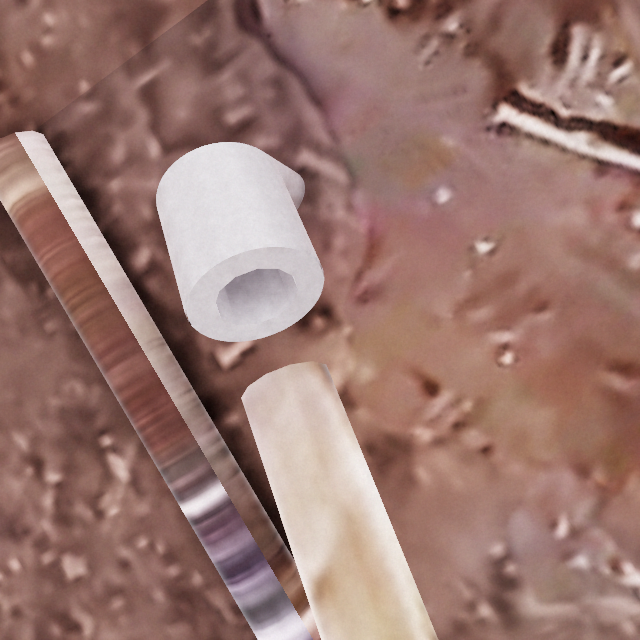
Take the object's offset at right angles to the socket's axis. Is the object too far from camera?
No

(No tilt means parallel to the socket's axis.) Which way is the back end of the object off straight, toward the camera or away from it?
Away from the camera, by 8°.

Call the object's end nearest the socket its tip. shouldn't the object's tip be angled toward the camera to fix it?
no

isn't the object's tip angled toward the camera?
yes
